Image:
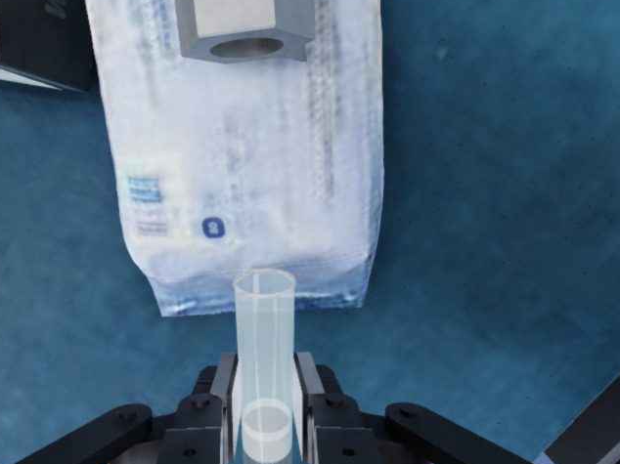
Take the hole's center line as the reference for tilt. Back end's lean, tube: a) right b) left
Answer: b

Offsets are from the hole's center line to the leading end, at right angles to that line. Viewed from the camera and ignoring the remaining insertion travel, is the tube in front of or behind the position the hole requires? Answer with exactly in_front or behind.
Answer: in_front

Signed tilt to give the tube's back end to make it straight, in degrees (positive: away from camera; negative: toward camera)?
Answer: -8°

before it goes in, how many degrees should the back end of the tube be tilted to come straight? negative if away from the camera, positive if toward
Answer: +8°
